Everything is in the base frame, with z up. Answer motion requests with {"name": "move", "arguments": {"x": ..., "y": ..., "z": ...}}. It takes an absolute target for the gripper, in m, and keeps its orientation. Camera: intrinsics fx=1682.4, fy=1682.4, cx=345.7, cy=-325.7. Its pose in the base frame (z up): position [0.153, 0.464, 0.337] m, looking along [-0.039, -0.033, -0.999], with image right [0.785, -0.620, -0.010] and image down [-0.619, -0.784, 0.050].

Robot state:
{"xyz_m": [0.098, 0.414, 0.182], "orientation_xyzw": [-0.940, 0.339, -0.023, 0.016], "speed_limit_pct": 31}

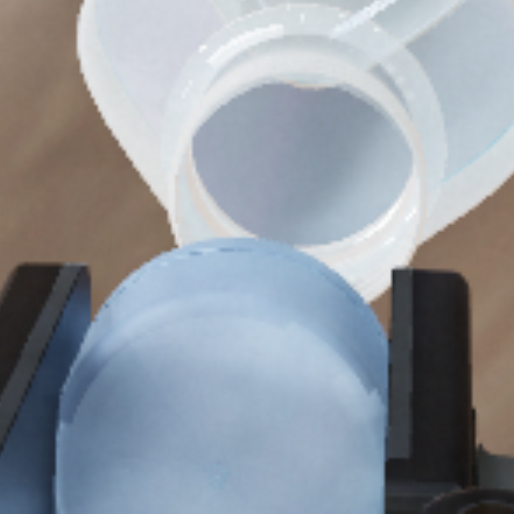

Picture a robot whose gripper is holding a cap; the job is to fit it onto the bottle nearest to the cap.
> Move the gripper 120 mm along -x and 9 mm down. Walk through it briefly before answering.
Now at [0.098, 0.414, 0.182]
Move by [-0.120, 0.000, -0.009]
x: 0.098 - 0.120 = -0.022
y: 0.414 + 0.000 = 0.414
z: 0.182 - 0.009 = 0.173
=> {"name": "move", "arguments": {"x": -0.022, "y": 0.414, "z": 0.173}}
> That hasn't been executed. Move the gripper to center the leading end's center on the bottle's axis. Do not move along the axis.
{"name": "move", "arguments": {"x": 0.111, "y": 0.422, "z": 0.182}}
